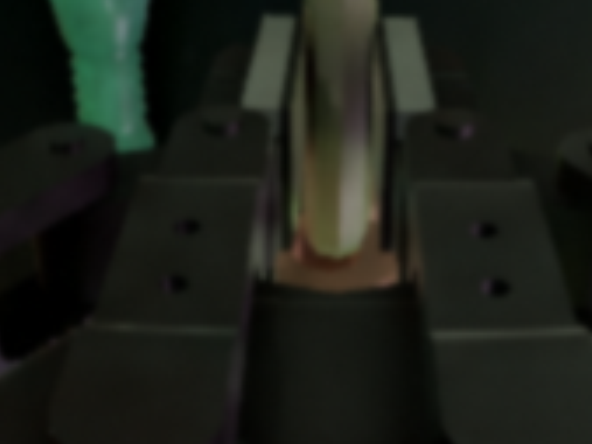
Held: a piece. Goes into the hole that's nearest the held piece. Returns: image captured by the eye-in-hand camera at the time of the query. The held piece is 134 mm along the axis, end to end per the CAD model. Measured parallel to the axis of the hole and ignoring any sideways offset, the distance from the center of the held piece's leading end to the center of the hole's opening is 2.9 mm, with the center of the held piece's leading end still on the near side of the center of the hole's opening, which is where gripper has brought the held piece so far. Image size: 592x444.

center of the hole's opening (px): (327, 250)
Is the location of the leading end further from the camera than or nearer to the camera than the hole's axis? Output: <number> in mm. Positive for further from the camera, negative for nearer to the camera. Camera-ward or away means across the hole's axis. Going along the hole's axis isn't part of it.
0
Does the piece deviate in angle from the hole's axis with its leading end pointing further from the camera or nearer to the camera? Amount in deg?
8° further
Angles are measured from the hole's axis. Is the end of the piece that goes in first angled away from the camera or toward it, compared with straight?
away
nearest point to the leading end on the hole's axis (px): (327, 237)
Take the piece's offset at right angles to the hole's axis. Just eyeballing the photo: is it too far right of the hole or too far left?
It's too far right.
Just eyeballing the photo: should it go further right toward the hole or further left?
It should go further left.
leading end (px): (335, 238)
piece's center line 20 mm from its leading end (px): (336, 148)
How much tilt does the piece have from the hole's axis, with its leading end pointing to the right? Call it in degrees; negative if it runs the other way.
0
